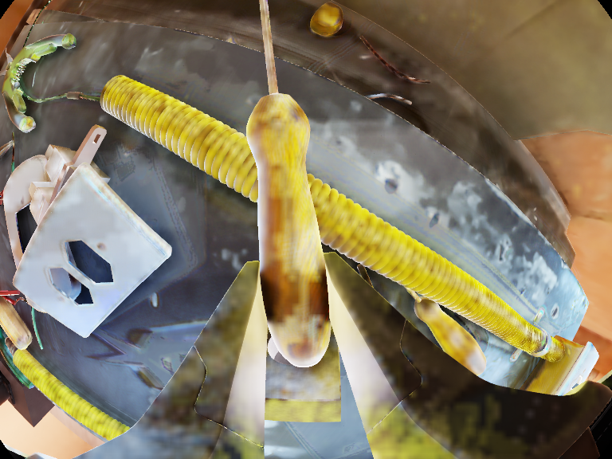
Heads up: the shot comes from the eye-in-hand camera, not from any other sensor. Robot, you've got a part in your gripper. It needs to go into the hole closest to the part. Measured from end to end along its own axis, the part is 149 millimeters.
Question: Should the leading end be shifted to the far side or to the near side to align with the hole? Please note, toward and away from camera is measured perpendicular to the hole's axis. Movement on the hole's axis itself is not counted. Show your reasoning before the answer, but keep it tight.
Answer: Leading end at (306, 356), hole at (295, 343)
Gap along the axis ≈ 1.8 mm
Pushed straight in, it lands at (306, 359)
Its miss has a component of 17.5 px to the near side
Scale that way ≈ 1.97 px/mm
Offset = 17.5 / 1.97 = 8.9 mm
=> far side

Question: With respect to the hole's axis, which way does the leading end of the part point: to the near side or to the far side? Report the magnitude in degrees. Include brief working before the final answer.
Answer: If it were straight, the part would be seen about 35° from end-on
It's seen about 40° from end-on
Its rear end leans 40 - 35 = 5° to the far side, so its leading end points to the near side
=> 5 degrees to the near side

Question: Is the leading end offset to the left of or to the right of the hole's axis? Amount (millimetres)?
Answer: 3.3 mm right
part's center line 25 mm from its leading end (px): (298, 307)
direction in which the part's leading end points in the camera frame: [0.11, 0.92, 0.37]
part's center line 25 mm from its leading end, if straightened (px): (298, 312)
